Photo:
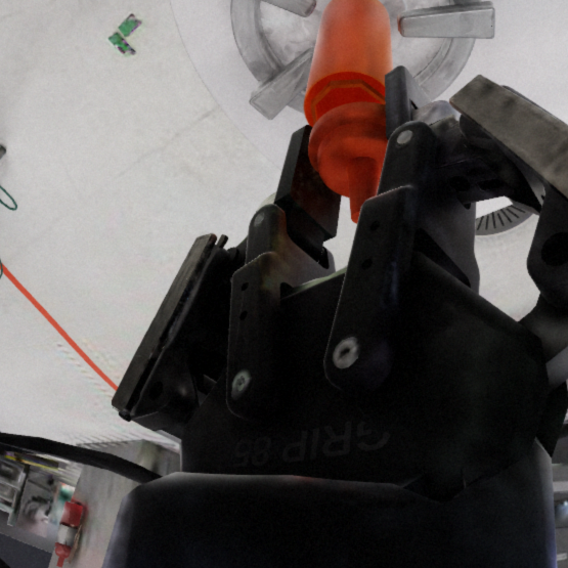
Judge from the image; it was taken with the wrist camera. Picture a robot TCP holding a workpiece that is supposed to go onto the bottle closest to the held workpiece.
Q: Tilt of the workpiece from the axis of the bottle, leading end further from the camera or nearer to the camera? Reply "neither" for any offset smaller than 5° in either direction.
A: neither

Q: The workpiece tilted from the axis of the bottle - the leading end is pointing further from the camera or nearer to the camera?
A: Nearer

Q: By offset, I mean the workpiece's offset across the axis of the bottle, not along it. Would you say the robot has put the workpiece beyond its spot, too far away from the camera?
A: No

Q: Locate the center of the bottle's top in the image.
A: [349, 116]

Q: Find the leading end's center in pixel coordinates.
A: [363, 144]

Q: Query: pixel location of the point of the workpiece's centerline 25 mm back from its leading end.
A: [363, 201]

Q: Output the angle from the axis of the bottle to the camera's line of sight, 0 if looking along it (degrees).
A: 33.9°

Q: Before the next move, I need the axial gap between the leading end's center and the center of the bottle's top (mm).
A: 27.0 mm

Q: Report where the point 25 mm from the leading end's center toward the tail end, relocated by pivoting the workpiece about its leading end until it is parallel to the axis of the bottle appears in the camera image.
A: [362, 197]

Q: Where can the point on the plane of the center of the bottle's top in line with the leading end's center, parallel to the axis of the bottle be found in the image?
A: [364, 99]
